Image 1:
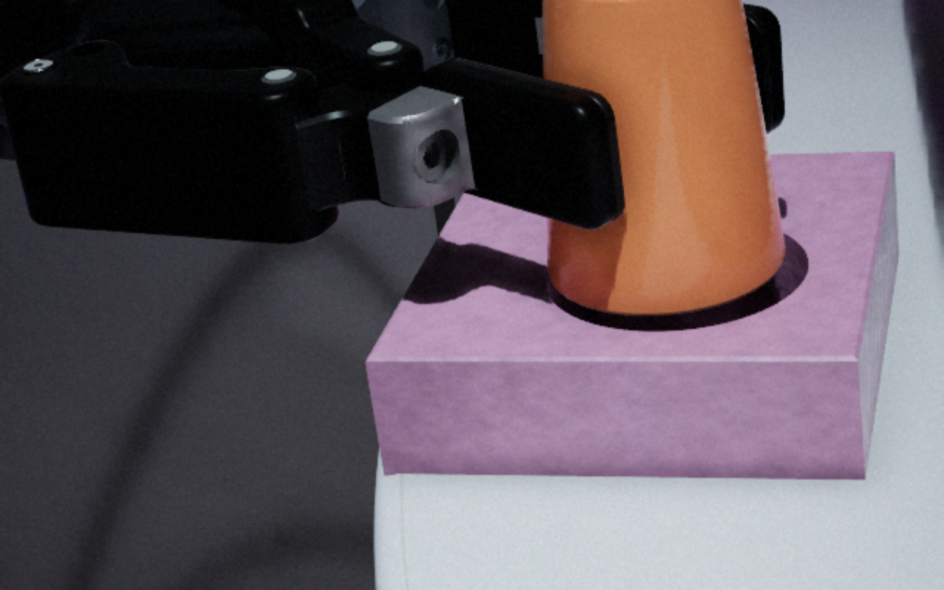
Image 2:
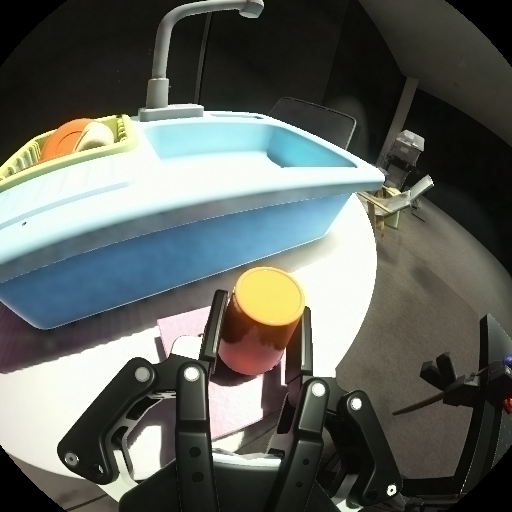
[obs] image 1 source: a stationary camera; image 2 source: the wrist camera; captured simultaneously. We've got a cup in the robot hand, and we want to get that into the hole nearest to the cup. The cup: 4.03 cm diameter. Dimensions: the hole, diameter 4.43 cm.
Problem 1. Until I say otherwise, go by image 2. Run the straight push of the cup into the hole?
Not yet. Shift the cup 2 mm further from the camera. Then guide it straight in.
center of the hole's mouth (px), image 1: x=676, y=271
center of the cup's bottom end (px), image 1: x=666, y=261
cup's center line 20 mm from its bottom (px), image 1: x=655, y=153
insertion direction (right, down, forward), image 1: [0.12, 0.90, 0.43]
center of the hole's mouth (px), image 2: x=250, y=341
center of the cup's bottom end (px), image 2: x=249, y=343
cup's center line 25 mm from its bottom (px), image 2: x=258, y=324
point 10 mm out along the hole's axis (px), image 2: x=252, y=334
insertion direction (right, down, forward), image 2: [-0.17, 0.71, 0.69]
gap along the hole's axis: 1 mm
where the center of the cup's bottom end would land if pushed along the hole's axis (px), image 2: x=249, y=344
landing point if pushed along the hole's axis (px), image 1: x=666, y=267

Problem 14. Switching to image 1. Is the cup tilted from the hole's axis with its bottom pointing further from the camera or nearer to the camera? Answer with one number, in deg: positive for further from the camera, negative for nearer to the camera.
1.4

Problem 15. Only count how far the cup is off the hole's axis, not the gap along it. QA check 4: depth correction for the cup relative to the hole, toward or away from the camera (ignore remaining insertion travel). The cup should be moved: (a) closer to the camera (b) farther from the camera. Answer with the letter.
a

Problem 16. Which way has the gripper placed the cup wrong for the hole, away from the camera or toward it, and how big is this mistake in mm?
Away from the camera, 2 mm.
